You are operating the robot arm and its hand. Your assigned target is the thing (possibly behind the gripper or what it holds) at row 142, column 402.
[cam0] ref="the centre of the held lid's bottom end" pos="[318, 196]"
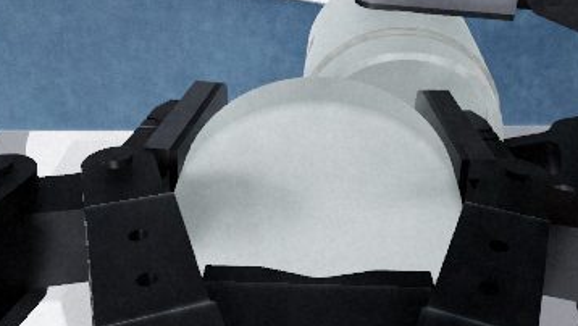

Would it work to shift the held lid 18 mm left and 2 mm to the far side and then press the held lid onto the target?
Not yet. That move goes the wrong way. Move the held lid 18 mm right and 2 mm to the far side. Then slide it straight on.
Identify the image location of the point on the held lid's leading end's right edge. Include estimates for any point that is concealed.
[454, 189]
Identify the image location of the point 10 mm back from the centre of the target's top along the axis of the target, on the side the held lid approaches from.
[406, 170]
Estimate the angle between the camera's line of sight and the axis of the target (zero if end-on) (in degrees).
35
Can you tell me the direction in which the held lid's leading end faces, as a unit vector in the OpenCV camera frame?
[-0.01, -0.39, 0.92]
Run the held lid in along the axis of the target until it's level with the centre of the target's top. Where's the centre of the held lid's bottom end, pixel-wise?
[321, 138]
